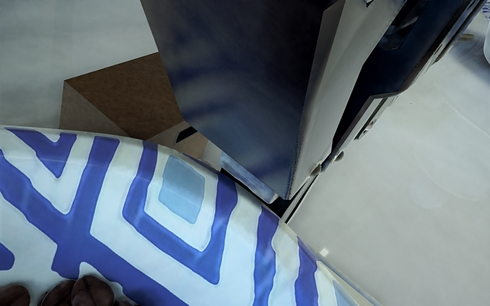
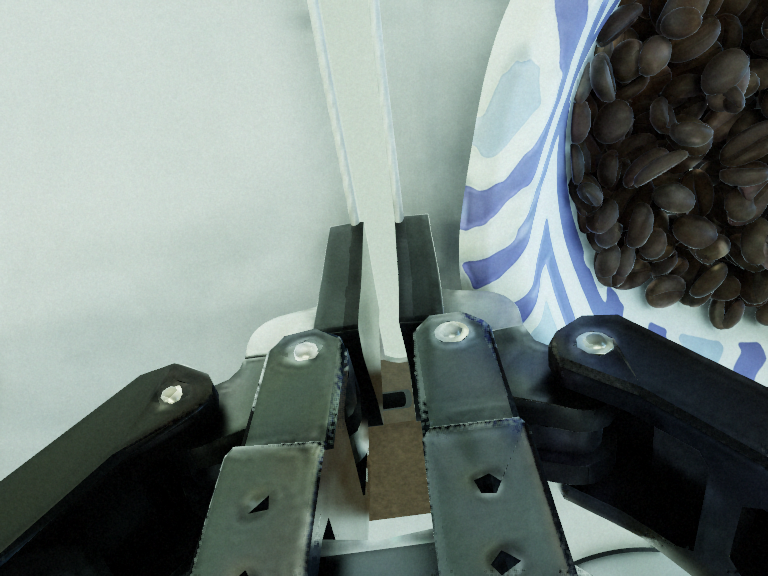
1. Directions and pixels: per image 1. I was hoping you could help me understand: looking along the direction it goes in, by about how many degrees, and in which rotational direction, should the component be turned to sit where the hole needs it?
11° counterclockwise
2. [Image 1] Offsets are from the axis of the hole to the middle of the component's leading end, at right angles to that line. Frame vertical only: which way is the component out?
Toward the bottom
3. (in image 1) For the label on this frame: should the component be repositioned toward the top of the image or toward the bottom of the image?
Top
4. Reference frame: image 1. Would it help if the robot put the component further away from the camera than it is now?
Yes
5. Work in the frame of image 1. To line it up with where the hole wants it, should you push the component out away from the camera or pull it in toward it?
Push out
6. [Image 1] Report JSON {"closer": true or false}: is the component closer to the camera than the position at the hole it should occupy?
{"closer": true}
